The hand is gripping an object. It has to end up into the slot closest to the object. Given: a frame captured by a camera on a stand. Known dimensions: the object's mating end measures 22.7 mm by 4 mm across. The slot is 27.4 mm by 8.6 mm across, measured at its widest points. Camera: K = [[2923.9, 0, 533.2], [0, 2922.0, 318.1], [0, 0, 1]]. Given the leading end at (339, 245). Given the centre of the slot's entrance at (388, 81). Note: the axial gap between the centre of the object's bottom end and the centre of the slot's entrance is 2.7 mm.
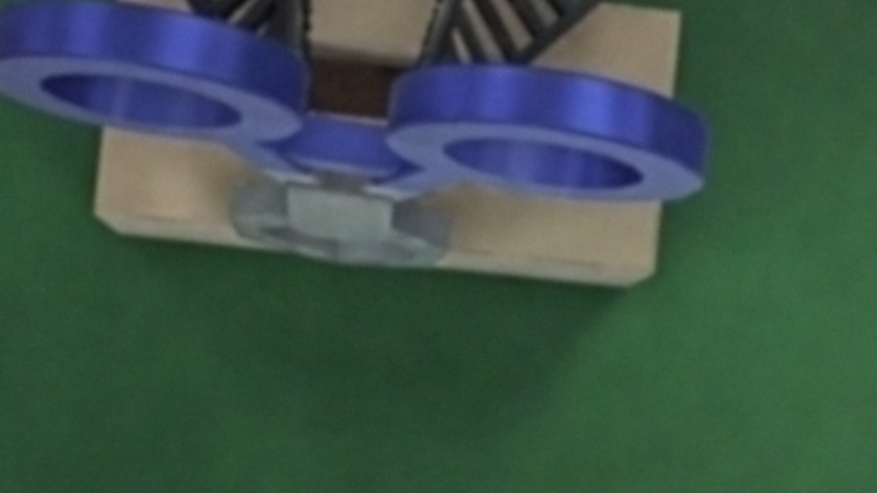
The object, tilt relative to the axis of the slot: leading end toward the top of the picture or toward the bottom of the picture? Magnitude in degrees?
6° down
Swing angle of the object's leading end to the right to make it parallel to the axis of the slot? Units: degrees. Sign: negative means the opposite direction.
1
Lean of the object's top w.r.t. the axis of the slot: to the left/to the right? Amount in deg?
1° right
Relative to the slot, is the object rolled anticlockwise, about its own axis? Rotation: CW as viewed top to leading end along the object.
No
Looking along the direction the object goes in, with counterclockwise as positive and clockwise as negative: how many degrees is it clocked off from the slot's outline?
-3°
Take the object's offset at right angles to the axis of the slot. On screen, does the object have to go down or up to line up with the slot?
Up
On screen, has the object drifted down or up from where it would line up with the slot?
Down
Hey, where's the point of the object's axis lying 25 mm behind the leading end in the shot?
(341, 201)
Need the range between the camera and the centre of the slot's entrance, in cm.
31.8 cm
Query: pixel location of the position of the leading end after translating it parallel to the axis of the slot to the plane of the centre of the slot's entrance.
(339, 247)
